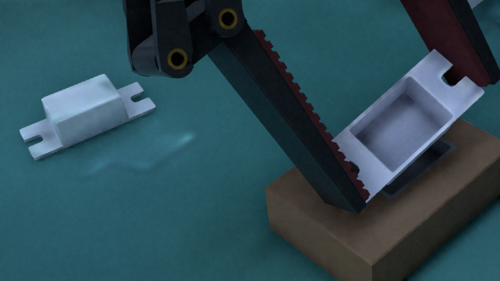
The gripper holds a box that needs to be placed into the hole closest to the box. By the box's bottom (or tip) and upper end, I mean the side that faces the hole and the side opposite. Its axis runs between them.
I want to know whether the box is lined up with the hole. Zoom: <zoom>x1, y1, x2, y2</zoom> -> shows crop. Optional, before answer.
<zoom>310, 70, 490, 250</zoom>
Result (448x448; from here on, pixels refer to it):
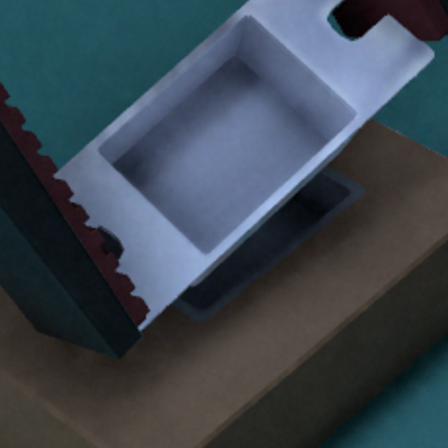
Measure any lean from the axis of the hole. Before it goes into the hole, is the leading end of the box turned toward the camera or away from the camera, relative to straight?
away
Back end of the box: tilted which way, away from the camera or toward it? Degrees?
Toward the camera, 28°
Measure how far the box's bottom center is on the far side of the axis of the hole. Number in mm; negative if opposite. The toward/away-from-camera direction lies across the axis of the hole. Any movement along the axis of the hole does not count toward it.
0.4
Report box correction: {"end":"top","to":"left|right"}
{"end":"top","to":"left"}
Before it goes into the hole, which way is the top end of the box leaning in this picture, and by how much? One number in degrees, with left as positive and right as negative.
-8°
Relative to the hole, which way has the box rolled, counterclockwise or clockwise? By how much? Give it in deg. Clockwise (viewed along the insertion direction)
Clockwise, 1°
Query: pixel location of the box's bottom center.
(213, 166)
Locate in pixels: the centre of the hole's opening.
(215, 212)
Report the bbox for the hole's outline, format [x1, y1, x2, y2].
[77, 121, 353, 312]
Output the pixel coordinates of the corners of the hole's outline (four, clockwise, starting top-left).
(77, 232), (227, 121), (353, 191), (202, 312)
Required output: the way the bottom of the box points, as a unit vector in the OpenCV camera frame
[0.04, 0.34, 0.94]
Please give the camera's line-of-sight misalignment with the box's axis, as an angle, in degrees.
22°
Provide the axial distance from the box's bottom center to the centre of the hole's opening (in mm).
9.1 mm
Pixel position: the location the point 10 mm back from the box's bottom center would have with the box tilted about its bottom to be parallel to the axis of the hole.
(214, 115)
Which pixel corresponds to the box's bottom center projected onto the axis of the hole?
(216, 168)
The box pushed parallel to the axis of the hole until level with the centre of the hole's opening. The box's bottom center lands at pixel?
(212, 210)
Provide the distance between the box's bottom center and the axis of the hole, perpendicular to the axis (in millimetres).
0.6 mm
